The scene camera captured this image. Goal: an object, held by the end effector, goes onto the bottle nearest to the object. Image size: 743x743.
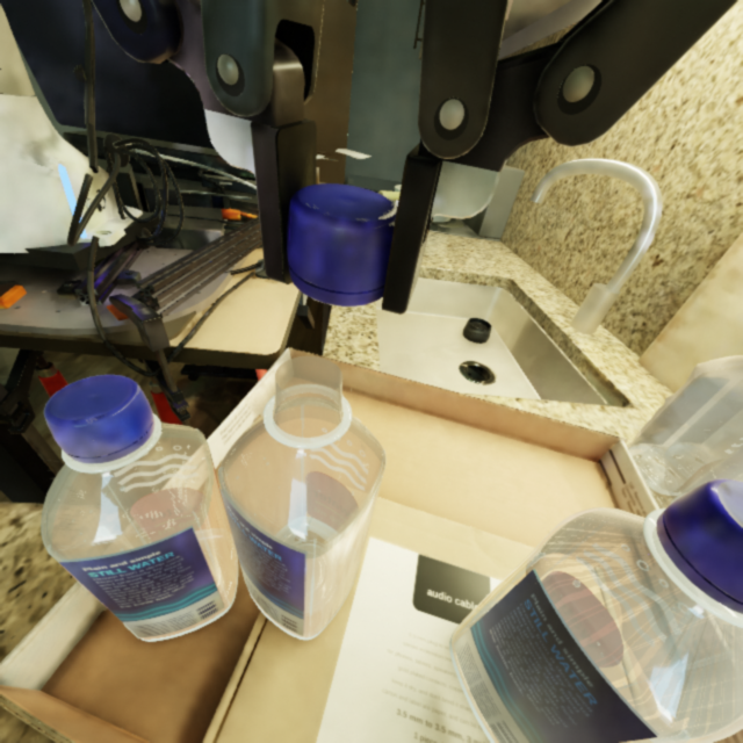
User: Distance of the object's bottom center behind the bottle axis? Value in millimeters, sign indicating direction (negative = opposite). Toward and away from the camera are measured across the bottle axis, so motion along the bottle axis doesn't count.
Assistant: 4.2
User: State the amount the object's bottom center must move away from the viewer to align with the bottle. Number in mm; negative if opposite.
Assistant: -4.2
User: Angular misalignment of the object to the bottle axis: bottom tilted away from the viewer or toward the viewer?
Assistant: away
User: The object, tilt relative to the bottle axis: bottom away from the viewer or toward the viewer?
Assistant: away
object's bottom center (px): (341, 278)
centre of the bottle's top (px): (309, 374)
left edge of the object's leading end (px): (290, 273)
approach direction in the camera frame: [-0.14, 0.79, 0.60]
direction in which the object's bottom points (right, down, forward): [-0.15, 0.68, 0.71]
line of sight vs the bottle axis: 51°
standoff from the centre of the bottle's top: 34.0 mm
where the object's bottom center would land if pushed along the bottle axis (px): (333, 368)
